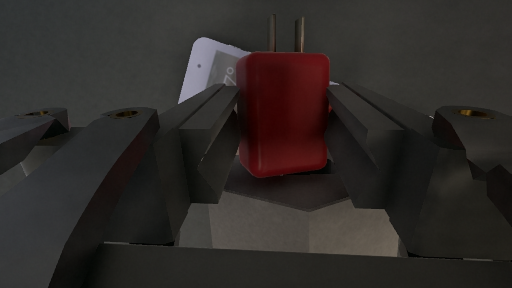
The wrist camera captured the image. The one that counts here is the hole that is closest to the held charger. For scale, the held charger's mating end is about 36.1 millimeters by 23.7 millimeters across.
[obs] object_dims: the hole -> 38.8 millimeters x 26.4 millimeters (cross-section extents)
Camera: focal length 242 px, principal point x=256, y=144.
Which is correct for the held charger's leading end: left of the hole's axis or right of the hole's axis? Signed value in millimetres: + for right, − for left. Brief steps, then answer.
Leading end at x=281, y=168, hole at x=296, y=165
Gap along the axis ≈ 3.5 mm
Pushed straight in, it lands at x=282, y=175
Its miss has a component of 14.3 px left
Scale that way ≈ 2.08 px/mm
Offset = 14.3 / 2.08 = 6.9 mm
So: -6.9
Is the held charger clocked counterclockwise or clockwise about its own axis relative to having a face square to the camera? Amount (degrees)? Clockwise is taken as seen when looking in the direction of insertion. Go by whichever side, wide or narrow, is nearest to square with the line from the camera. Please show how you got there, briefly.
Across its leading end, its midline runs from x=246, y=172 to x=314, y=163
Square to the camera, that would run from x=245, y=168 to x=319, y=168
So it's rolled about 24° counterclockwise
So: 24° counterclockwise
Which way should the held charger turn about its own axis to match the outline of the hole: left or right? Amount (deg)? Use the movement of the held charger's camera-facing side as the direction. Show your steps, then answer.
Across its leading end, its midline runs from x=246, y=172 to x=314, y=163
Matched to the hole, that would run from x=245, y=168 to x=319, y=168
So it's rolled about 22° right
So: 22° left
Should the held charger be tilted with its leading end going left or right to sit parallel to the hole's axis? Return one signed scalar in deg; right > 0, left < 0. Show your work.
Leading end at x=281, y=168
50 mm back along its center line: x=281, y=52
If it were straight, that would be at x=277, y=52
The difference has a component of 3.6 px right
At about 2.44 px/mm, that's 3.6 / 2.44 = 1.5 mm
Its tail end leans asin(1.5 / 50) = 2° that way, so its leading end points left
So: 2
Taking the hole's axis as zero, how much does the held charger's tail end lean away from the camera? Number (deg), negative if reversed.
0
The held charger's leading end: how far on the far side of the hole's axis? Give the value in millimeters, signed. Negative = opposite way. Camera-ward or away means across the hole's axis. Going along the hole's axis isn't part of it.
-13.7
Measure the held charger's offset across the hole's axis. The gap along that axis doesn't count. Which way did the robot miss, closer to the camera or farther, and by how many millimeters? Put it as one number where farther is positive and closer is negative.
-13.7 mm
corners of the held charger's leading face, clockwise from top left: x=240, y=166, x=303, y=158, x=326, y=170, x=253, y=181
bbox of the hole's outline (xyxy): [256, 157, 342, 175]
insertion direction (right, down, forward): [0.06, 0.97, 0.22]
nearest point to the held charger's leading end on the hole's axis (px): x=296, y=159
